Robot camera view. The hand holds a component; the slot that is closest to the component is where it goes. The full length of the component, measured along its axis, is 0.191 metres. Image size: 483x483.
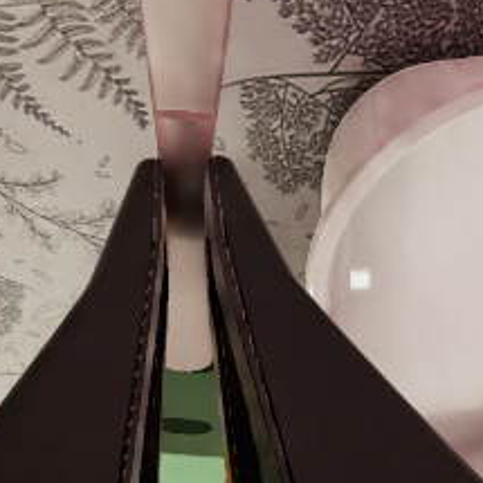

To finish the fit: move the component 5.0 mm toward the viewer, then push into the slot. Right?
No. Tilt the component's back end 17° away from the viewer, pivoting on its leading end. Then make that move, and guide it straight in.
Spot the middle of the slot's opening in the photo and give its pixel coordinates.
(181, 426)
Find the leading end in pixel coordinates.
(182, 369)
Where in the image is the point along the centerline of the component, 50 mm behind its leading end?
(183, 274)
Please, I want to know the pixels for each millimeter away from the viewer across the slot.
2.4
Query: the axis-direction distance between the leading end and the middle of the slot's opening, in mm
22.4 mm
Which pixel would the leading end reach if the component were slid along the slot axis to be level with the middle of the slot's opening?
(181, 414)
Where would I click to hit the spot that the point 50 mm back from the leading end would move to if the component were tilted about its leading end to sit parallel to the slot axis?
(185, 231)
